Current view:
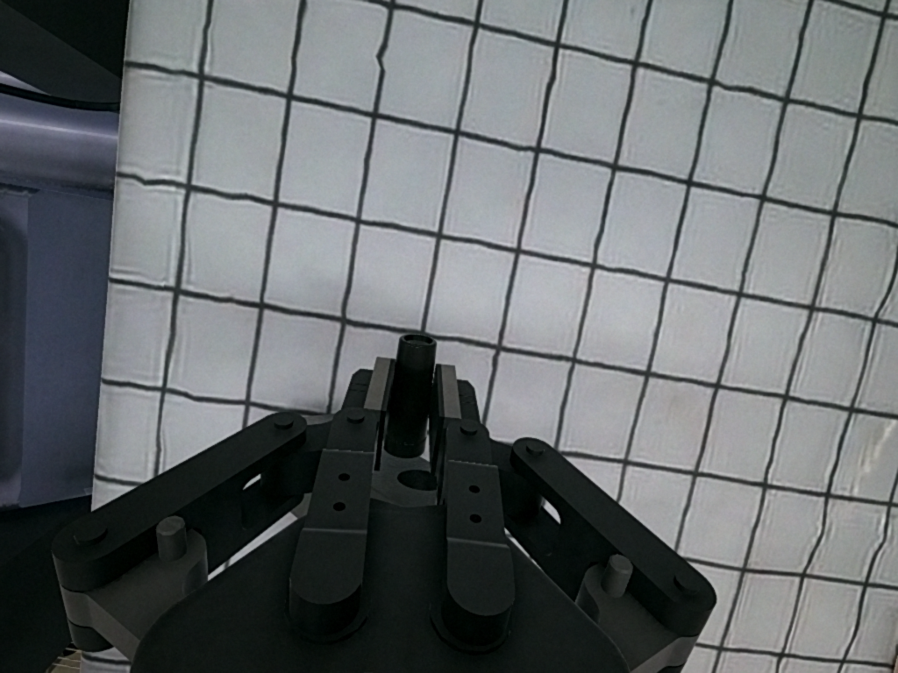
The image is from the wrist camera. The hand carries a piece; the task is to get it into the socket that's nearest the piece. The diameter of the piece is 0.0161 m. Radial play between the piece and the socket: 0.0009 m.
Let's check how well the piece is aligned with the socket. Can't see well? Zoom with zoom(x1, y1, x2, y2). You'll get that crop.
zoom(280, 250, 520, 490)
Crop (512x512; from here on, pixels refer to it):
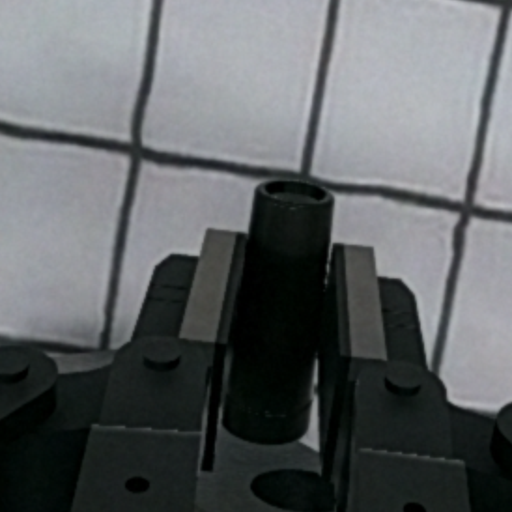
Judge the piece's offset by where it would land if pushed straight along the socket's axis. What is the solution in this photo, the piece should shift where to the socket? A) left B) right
B
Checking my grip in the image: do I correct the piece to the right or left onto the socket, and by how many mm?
Right, 8.1 mm
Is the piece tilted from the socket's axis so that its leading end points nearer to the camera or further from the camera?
further
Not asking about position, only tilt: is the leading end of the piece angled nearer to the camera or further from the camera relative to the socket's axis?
further
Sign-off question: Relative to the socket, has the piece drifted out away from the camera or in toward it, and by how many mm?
Out away from the camera, 10.2 mm
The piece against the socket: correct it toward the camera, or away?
toward the camera
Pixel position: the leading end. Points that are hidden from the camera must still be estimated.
[264, 422]
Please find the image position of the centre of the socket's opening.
[302, 490]
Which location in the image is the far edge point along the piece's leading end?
[268, 400]
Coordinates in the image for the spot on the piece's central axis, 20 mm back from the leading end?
[278, 320]
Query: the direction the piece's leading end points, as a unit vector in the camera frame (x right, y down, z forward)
[-0.14, 0.94, 0.30]
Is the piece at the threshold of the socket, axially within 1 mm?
no
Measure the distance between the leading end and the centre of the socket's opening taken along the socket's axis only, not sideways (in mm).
7.4
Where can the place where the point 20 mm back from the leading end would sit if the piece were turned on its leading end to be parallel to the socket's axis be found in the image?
[278, 313]
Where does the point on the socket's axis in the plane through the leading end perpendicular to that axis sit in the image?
[308, 449]
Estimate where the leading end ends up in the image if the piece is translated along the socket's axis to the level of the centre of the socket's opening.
[259, 461]
